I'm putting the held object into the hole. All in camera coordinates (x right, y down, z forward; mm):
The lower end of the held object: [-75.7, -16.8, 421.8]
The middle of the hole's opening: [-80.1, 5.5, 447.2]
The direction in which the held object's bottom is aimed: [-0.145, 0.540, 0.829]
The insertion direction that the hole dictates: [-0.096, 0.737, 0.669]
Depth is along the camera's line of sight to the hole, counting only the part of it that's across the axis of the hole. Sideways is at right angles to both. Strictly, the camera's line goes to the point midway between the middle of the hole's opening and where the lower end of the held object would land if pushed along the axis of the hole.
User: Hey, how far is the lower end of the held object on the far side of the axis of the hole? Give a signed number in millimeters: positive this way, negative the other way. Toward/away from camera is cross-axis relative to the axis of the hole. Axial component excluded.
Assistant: -4
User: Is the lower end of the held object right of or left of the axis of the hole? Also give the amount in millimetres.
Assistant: 0 mm
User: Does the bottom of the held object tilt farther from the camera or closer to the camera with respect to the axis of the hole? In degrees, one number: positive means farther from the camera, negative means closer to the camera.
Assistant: 14.8
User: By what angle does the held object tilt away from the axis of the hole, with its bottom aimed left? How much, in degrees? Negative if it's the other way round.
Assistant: 0.8
